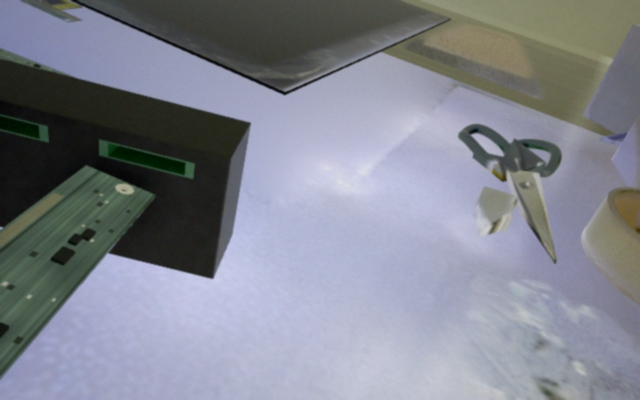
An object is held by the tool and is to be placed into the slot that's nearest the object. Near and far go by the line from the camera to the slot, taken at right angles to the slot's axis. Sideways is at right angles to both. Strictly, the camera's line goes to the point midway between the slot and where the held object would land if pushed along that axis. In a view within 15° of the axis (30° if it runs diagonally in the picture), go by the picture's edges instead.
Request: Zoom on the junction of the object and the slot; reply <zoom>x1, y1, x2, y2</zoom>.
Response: <zoom>0, 50, 310, 360</zoom>
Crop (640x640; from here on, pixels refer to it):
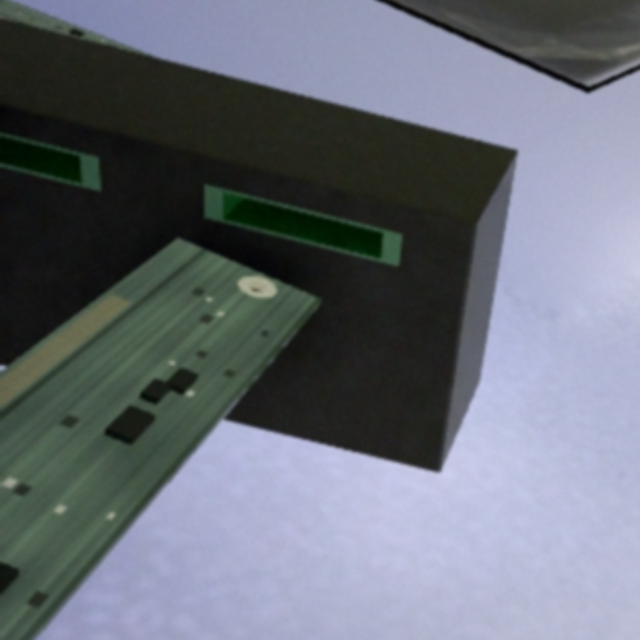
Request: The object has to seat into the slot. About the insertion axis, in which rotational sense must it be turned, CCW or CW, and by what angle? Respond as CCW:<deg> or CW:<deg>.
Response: CCW:11
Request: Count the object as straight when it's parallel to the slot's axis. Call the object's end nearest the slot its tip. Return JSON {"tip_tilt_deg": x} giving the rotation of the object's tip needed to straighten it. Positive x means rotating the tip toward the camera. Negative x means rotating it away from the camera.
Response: {"tip_tilt_deg": 7}
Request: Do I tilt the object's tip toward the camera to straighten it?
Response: Yes.
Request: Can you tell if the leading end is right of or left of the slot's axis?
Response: Left
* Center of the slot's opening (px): (302, 225)
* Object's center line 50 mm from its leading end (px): (9, 496)
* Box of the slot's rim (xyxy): [222, 192, 383, 259]
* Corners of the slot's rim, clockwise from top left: (222, 192), (383, 232), (380, 259), (222, 219)
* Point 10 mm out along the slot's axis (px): (272, 260)
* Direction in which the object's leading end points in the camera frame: [0.06, -0.42, 0.90]
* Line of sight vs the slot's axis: 37°
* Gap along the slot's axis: 13 mm
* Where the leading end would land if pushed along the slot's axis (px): (291, 225)
